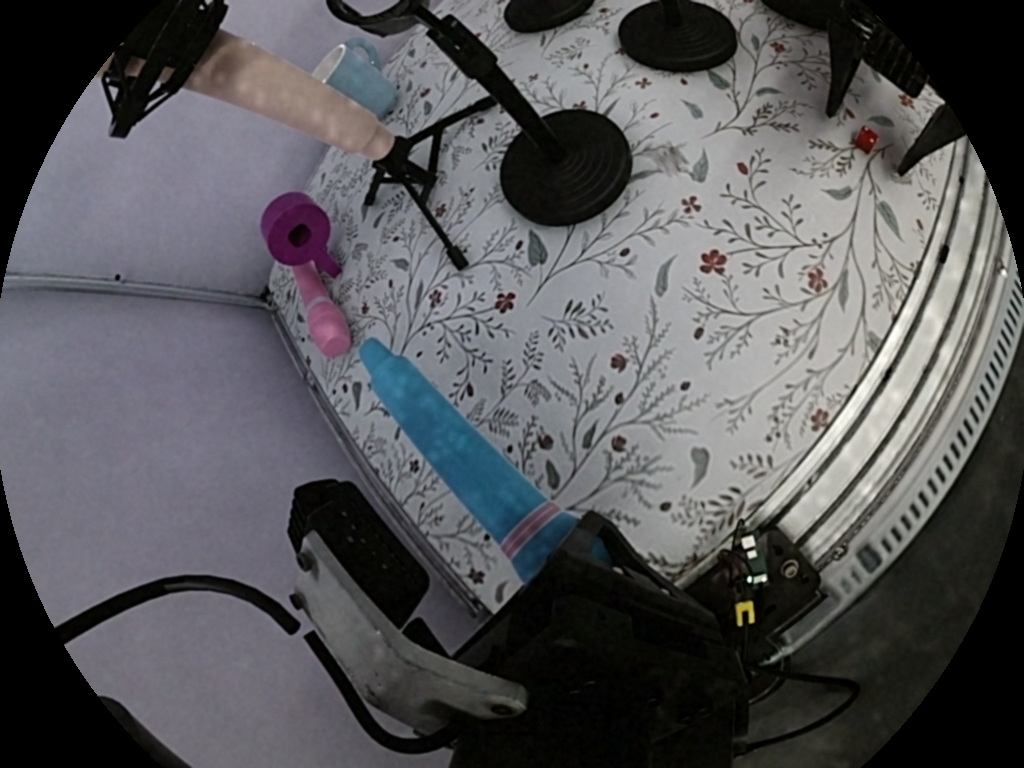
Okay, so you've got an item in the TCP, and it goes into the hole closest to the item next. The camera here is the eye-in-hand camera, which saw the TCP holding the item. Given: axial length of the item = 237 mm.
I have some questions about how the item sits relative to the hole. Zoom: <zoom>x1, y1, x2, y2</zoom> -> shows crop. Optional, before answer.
<zoom>200, 190, 470, 460</zoom>
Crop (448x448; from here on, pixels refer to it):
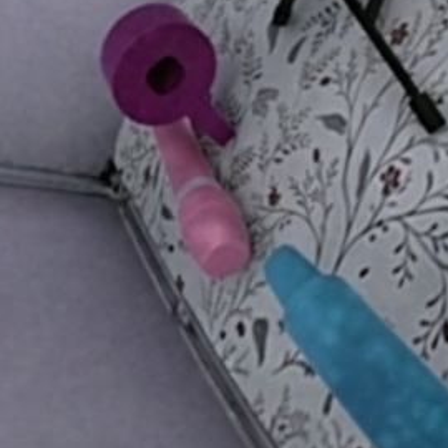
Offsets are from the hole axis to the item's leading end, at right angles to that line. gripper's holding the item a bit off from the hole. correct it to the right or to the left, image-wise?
to the right
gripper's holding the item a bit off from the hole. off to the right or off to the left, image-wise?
to the left
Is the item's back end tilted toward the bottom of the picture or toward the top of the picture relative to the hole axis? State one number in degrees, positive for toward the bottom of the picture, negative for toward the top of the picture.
-7
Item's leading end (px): (279, 260)
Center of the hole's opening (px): (165, 76)
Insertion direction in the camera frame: [-0.67, -0.65, 0.36]
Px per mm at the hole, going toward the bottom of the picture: 1.2
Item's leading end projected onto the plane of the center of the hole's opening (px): (153, 80)
